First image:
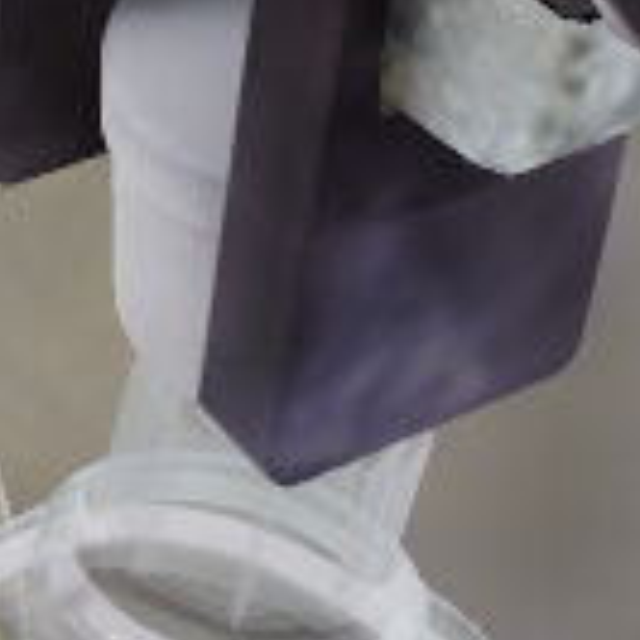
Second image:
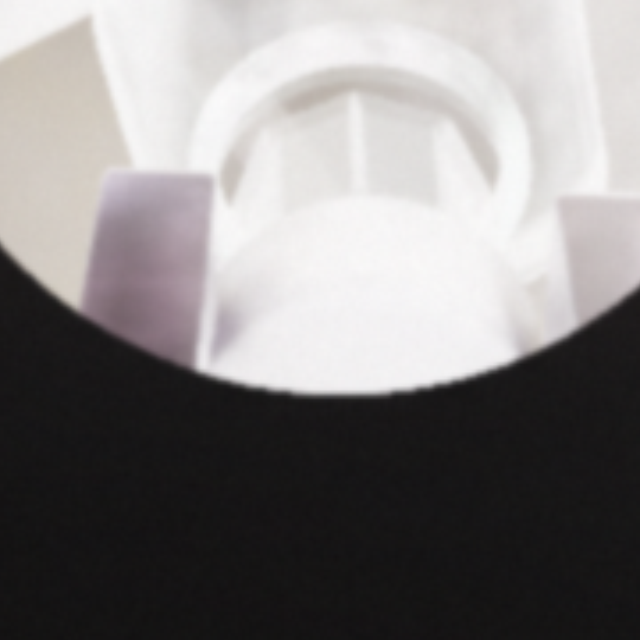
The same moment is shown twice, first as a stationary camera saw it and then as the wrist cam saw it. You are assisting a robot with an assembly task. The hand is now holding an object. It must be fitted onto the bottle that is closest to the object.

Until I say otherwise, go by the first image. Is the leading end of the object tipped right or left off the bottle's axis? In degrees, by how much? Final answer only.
Right, 12°

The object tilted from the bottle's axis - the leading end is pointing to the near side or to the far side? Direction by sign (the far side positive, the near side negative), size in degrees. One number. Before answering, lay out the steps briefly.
If it were straight, the object would be seen about 60° from end-on
It's seen about 46° from end-on
Its tail end leans 60 - 46 = 14° to the near side, so its leading end points to the far side
Final answer: 14

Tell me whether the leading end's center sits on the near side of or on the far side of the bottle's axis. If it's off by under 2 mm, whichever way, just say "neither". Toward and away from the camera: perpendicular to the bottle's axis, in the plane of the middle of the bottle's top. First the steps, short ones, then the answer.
The first image: leading end at (316, 286), bottle at (284, 396)
The second image: leading end at (366, 363), bottle at (365, 291)
Let g be the gap along the axis, d the offset away from the first image's camera, and s the offset to the right in the first image
s ≈ -0.1 mm
In the first image it looks 6.6 mm out along the axis: 0.85 g + 0.53 d = 6.6
In the second image it looks -0.2 mm across the axis (right is positive): 0.63 d - 0.78 s = -0.2
Solving: g = 8.0 mm, d = -0.4 mm
Final answer: neither
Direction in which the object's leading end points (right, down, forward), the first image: [0.07, 0.66, 0.75]
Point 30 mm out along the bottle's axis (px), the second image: (382, 603)
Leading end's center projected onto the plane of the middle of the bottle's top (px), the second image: (362, 287)
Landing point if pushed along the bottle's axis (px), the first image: (282, 399)
